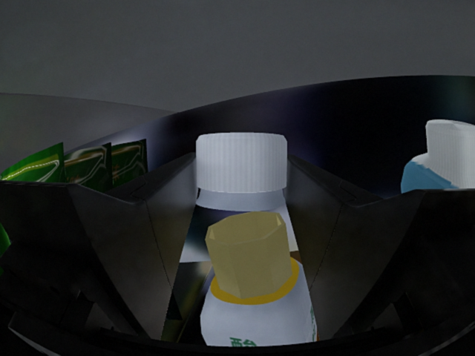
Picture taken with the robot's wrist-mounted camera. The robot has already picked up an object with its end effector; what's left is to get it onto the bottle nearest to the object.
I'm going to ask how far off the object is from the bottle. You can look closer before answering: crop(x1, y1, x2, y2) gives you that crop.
crop(140, 100, 310, 270)
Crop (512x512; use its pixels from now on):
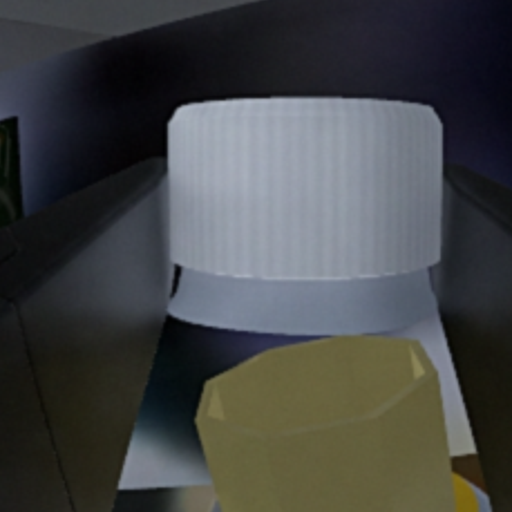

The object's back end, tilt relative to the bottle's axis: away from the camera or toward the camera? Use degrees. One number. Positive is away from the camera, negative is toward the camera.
4

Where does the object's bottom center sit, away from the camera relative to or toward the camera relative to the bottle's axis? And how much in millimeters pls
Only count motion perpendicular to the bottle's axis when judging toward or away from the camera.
away, 11.6 mm

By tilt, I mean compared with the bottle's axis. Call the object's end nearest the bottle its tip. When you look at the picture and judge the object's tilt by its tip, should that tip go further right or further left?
The tip should go further right.

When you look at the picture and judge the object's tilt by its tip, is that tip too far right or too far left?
The tip is too far left.
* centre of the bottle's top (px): (314, 378)
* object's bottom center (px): (305, 301)
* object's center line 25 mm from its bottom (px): (305, 119)
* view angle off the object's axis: 78 deg
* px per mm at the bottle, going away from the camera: 3.0
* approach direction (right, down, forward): [0.20, 0.96, 0.17]
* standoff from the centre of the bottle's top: 6.7 mm
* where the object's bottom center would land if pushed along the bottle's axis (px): (314, 346)
